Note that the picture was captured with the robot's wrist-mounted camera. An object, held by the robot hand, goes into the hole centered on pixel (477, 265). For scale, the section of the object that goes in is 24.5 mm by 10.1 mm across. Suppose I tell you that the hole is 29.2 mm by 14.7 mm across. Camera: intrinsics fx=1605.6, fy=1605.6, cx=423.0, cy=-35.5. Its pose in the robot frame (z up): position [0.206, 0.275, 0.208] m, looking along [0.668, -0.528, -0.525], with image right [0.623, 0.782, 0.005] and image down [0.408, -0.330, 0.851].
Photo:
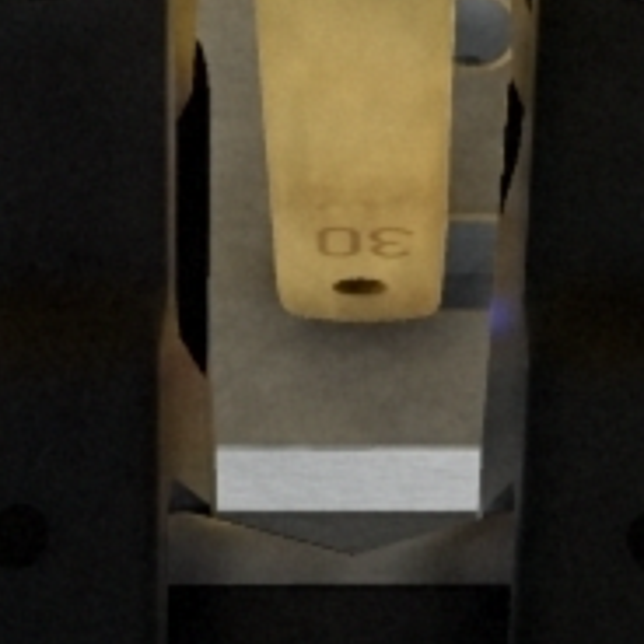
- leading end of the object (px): x=360, y=296
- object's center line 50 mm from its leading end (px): x=360, y=156
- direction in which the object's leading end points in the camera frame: [-0.03, 0.54, 0.84]
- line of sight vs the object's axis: 21°
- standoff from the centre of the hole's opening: 0.7 mm
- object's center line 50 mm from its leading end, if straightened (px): x=358, y=161
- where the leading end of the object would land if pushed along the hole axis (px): x=360, y=298
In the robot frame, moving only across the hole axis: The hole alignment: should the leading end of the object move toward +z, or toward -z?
-z
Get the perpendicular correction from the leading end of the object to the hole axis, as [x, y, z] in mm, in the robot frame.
[11.8, 14.1, -5.5]
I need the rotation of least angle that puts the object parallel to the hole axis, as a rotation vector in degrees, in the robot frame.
[1, 1, 0]
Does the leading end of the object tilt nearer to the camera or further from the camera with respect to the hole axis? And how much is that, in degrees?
nearer, 1°
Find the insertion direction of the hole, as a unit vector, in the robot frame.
[0.77, -0.64, 0.00]
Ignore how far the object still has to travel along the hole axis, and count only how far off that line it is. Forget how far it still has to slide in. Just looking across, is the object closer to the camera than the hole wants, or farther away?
closer
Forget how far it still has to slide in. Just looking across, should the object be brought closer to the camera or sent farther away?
farther away
